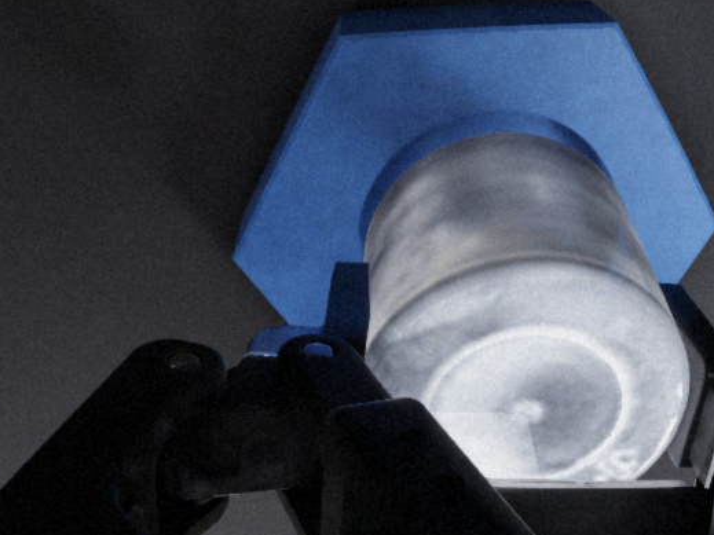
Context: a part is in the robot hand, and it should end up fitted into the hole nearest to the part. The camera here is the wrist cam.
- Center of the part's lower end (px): (492, 264)
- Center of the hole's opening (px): (484, 242)
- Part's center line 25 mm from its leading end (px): (502, 332)
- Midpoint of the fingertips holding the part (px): (501, 306)
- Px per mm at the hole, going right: 4.4
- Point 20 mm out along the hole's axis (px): (497, 289)
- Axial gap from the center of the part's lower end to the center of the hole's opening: 9.9 mm
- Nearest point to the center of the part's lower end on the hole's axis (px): (490, 264)
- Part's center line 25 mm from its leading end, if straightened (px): (510, 330)
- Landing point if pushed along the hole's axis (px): (485, 242)
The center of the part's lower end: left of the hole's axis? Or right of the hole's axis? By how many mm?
0.4 mm right
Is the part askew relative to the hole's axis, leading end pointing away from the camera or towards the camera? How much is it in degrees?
0°
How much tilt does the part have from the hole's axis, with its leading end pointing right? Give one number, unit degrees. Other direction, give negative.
4
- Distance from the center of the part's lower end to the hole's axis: 0.4 mm
